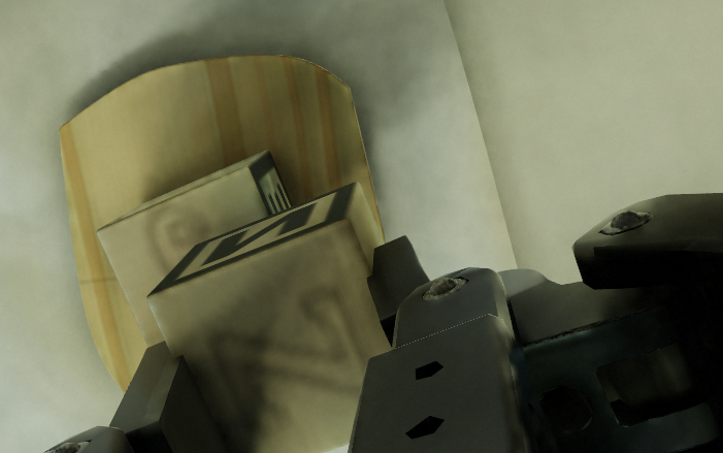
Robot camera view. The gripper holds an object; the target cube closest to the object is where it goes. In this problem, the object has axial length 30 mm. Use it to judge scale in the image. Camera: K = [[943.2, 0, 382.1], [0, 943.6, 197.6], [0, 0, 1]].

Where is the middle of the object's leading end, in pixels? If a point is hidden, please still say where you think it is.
(310, 293)

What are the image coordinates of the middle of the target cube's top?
(204, 275)

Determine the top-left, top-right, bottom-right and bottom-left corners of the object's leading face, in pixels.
(193, 245), (358, 179), (424, 341), (263, 402)

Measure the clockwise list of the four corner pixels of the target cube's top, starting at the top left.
(90, 231), (247, 164), (316, 319), (162, 383)

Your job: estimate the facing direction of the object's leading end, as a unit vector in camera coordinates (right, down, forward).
[0.00, -0.17, 0.98]

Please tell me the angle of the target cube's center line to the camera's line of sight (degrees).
16.5

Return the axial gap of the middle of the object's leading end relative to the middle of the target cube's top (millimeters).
6

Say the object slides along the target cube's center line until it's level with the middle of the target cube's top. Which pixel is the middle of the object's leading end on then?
(312, 284)

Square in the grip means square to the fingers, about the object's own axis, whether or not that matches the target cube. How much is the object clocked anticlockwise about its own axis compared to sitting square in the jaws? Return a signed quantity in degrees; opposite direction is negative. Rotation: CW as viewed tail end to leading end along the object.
-1.4

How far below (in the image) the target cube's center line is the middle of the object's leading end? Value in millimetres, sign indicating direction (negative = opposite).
2

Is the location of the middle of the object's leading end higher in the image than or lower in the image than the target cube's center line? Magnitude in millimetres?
2 mm lower

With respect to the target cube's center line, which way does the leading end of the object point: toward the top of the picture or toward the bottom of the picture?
Up

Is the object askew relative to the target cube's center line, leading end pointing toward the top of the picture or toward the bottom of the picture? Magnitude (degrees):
2.1 deg up

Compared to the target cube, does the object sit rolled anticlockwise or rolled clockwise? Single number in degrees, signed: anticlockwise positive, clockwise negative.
-1.3

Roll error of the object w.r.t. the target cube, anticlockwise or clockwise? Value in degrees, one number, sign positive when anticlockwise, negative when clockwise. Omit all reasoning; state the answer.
-1.3
